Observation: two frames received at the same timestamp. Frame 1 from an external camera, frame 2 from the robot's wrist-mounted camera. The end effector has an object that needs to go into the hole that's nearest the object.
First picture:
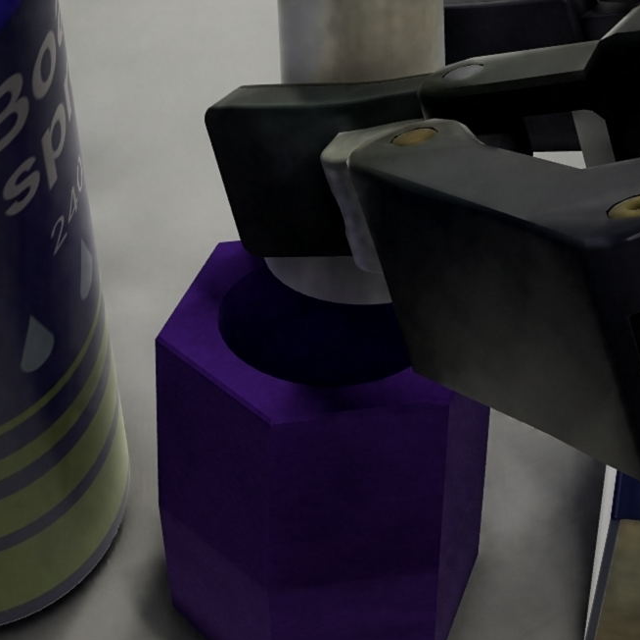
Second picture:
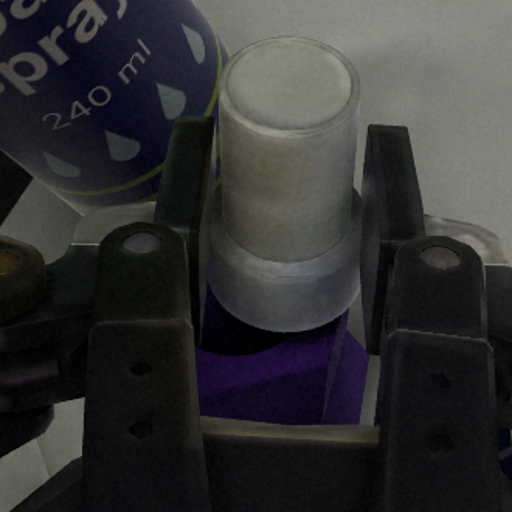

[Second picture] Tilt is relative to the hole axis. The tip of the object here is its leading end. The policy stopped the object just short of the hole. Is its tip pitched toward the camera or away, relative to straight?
Its tip is pitched toward the camera.

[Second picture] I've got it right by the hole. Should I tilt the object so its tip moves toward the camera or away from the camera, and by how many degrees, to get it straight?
Tip away from the camera, 4.4°

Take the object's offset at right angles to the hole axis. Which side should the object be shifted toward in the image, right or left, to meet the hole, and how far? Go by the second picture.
Left, 9 mm

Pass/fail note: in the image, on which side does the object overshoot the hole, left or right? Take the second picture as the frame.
Right
